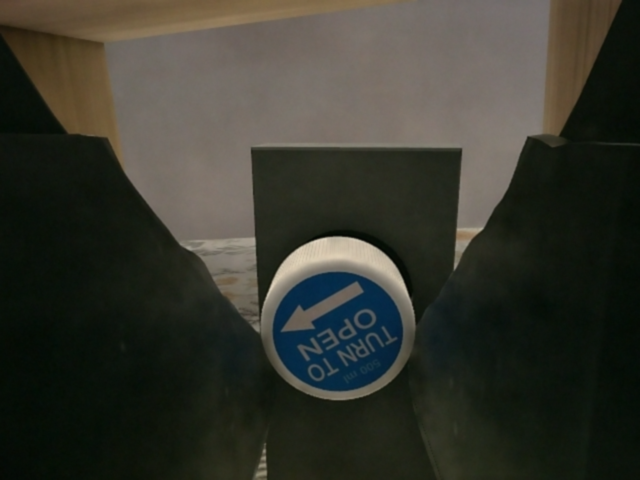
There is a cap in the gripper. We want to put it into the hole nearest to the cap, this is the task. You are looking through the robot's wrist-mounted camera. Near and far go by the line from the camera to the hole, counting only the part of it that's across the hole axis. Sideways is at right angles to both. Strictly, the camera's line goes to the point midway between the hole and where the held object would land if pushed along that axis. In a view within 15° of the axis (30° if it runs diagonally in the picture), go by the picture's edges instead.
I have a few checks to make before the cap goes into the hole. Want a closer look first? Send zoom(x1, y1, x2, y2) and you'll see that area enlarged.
zoom(260, 150, 540, 430)
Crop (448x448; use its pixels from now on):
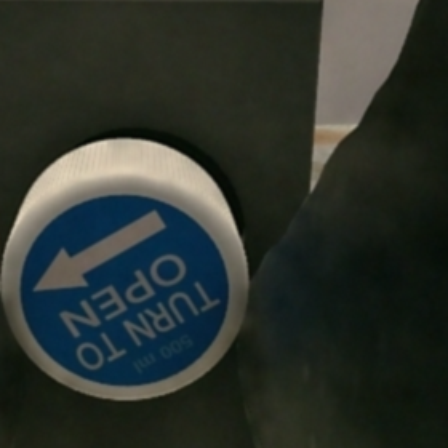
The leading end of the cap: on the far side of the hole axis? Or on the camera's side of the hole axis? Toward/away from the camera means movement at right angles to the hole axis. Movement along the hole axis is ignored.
camera's side
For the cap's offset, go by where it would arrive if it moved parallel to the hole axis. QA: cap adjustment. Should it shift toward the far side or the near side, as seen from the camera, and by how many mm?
Far side, 1.5 mm
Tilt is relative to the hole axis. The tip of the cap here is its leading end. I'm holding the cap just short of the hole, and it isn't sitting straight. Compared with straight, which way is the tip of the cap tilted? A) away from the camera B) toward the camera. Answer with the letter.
A
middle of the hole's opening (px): x=138, y=228
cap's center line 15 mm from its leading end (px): x=123, y=291
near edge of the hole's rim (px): x=179, y=137
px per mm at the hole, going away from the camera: 6.1
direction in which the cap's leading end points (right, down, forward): [0.04, -0.25, 0.97]
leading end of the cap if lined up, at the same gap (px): x=126, y=255
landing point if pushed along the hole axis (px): x=136, y=217
